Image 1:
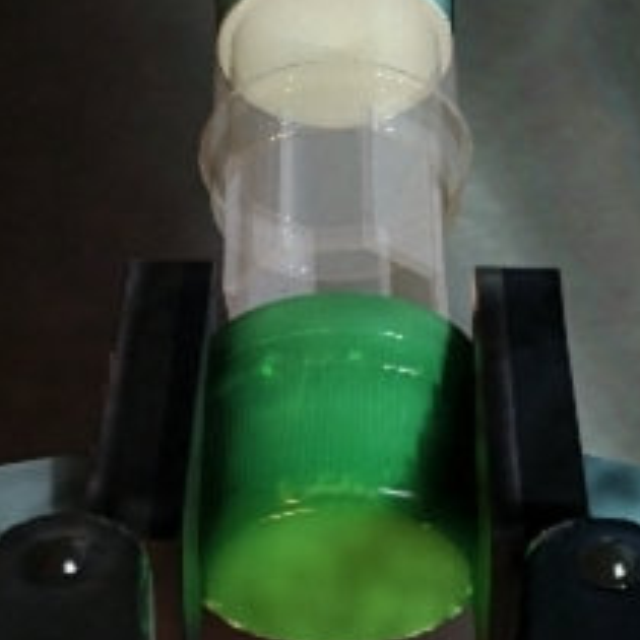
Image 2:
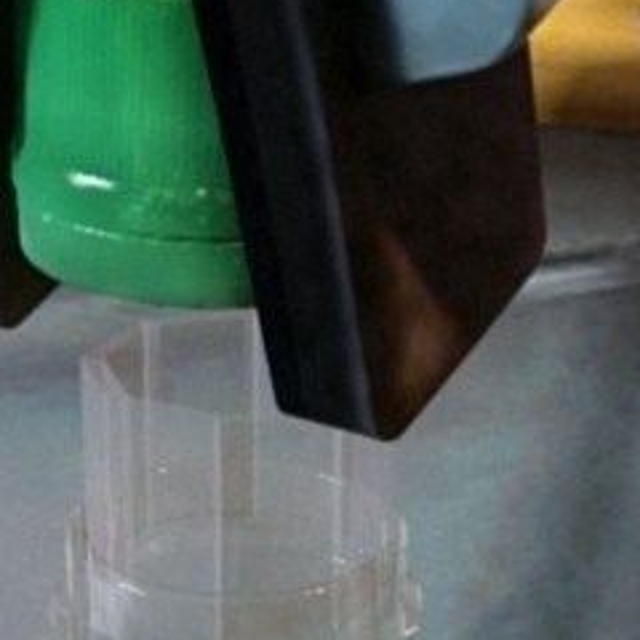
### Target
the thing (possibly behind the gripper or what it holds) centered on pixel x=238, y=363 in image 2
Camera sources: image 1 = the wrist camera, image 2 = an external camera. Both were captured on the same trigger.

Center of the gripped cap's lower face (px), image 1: x=339, y=377
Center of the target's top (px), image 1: x=337, y=309
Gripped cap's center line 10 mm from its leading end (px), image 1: x=339, y=477
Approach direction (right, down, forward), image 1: [-0.06, -0.75, 0.66]
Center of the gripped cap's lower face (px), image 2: x=219, y=244
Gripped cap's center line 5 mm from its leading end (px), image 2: x=220, y=169
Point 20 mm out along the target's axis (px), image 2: x=237, y=66
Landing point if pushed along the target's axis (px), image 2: x=220, y=372
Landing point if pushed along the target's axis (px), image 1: x=338, y=295

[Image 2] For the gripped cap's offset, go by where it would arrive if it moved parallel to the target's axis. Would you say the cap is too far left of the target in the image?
Yes

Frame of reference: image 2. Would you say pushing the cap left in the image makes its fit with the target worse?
Yes

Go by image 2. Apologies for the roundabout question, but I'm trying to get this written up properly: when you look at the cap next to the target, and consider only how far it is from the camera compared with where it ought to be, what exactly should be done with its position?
Move it farther from the camera

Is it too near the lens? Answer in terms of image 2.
Yes

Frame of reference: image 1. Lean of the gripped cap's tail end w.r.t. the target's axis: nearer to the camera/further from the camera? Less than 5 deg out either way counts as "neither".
neither
